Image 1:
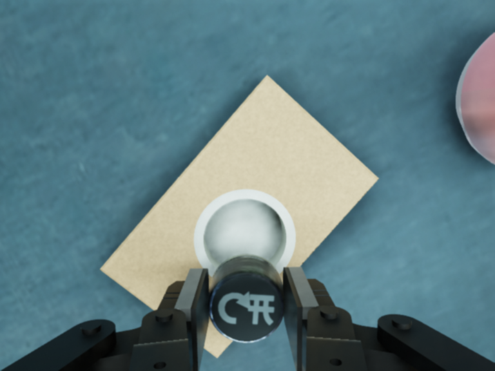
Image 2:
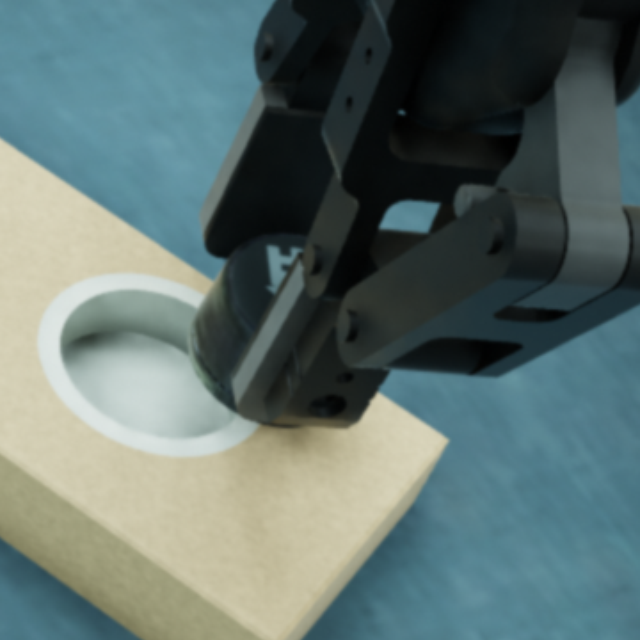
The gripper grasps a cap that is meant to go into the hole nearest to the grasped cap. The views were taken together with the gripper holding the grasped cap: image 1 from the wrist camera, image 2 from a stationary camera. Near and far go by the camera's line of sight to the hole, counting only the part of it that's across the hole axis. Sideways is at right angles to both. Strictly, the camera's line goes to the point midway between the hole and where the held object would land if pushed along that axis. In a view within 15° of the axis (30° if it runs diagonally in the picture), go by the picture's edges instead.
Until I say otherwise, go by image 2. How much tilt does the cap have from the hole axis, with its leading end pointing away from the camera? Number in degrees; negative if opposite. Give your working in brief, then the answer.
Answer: If it were straight, the cap would be seen about 47° from end-on
It's seen about 43° from end-on
Its rear end leans 47 - 43 = 4° toward the camera, so its leading end points away from the camera
Answer: 4

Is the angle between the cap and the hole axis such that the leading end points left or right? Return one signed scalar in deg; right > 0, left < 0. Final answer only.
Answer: -2

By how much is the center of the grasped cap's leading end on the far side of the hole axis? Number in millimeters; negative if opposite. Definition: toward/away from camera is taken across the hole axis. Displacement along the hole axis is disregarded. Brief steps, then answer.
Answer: Image 2: leading end at (268, 359), hole at (155, 362)
Image 1: leading end at (246, 288), hole at (245, 239)
Let g be the gap along the axis, d the offset away from image 2's camera, and s the offset to the right in image 2
s ≈ 18.1 mm
In image 2 it looks 8.5 mm out along the axis: 0.71 g + 0.7 d - 0.02 s = 8.5
In image 1 it looks -4.7 mm across the axis (right is positive): 0.75 d - 0.66 s = -4.7
Solving: g = 3.0 mm, d = 9.7 mm
Answer: 9.7
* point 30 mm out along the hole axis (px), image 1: (251, 263)
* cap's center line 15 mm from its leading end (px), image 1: (246, 304)
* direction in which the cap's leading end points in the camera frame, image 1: [0.00, -0.15, 0.99]
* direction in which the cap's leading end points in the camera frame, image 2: [-0.25, 0.60, 0.76]
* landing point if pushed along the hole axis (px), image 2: (262, 370)
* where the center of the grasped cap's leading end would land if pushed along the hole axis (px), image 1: (245, 285)
